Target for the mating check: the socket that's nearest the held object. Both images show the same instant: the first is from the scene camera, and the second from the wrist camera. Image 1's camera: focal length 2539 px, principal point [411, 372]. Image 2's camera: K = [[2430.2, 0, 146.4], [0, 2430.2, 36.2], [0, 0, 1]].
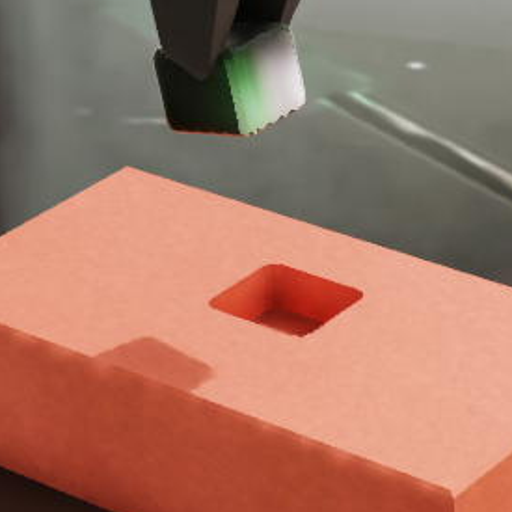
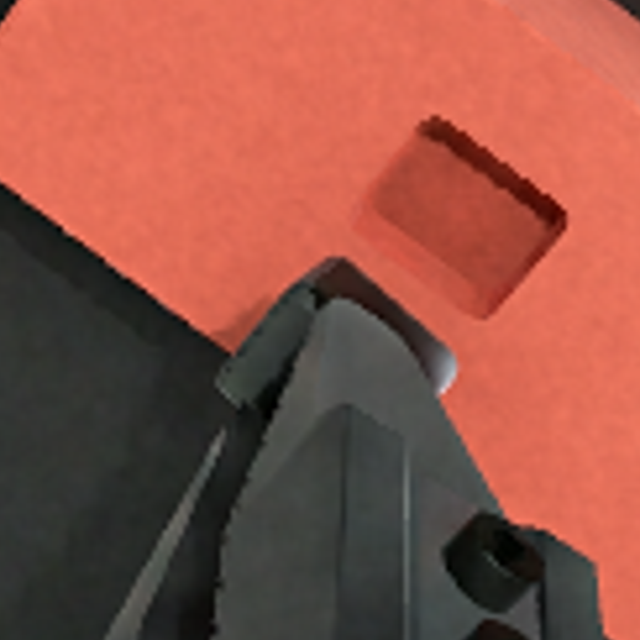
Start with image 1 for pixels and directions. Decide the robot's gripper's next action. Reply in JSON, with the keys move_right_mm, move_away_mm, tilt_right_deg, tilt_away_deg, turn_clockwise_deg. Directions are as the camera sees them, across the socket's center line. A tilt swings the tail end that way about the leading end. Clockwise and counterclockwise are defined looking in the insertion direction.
{"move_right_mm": 4.4, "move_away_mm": 1.2, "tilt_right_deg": 8, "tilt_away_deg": -8, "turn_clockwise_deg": 0}
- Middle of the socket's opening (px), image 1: [286, 298]
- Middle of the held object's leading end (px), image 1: [238, 121]
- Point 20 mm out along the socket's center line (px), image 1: [277, 156]
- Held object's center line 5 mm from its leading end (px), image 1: [230, 82]
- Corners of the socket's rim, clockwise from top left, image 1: [201, 304], [271, 260], [369, 293], [301, 339]
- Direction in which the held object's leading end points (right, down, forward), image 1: [0.18, 0.90, 0.39]
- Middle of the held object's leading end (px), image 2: [361, 352]
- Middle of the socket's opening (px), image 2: [457, 219]
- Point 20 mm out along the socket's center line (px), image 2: [424, 310]
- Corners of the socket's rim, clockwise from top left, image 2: [431, 108], [577, 217], [482, 327], [340, 221]
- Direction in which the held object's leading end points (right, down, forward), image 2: [0.40, -0.17, 0.90]
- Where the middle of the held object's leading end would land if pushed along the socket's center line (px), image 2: [409, 232]
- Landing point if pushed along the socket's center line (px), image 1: [251, 305]
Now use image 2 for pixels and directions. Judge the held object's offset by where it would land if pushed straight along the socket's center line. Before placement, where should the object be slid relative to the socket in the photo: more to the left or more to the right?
It should be slid more to the right.
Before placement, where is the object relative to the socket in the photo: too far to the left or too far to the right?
It's too far to the left.
